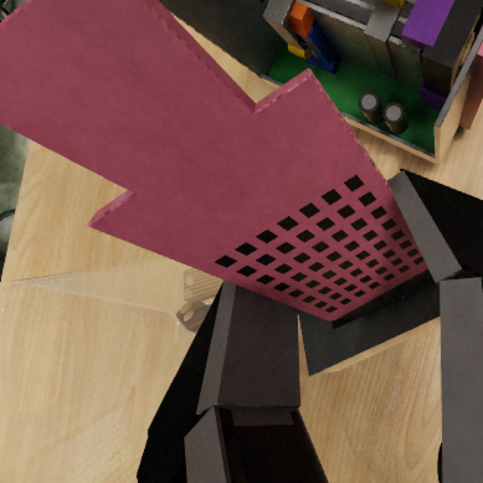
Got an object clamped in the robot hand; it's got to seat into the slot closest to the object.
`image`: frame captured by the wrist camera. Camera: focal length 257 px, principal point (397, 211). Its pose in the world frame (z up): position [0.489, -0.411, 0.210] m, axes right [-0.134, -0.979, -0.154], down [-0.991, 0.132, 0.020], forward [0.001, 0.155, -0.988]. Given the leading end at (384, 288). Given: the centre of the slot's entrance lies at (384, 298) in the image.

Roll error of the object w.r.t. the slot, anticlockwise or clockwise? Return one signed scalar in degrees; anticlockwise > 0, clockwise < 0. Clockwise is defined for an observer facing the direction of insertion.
+0.9

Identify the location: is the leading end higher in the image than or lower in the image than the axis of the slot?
Higher

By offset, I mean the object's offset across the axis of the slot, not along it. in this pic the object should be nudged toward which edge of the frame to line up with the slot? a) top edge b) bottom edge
b

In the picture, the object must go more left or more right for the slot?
More left

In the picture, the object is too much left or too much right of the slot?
Too much right

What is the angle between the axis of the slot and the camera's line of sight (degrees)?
17.0°

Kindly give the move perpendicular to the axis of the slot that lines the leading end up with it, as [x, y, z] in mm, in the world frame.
[-0.7, 4.7, 0.4]

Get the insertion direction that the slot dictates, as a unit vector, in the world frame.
[-0.48, 0.00, -0.88]

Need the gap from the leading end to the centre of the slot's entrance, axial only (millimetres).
18 mm

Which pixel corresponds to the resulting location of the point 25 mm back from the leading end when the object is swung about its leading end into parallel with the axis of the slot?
(367, 275)

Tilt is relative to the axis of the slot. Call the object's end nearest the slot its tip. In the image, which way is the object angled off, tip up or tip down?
Tip down

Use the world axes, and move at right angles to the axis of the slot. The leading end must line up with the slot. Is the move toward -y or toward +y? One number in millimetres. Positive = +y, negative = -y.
+5

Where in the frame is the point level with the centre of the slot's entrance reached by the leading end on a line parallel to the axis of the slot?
(393, 295)

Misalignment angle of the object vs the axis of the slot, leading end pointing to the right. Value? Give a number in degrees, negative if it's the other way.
+12.6

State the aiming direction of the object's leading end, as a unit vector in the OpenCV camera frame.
[0.41, 0.55, 0.73]
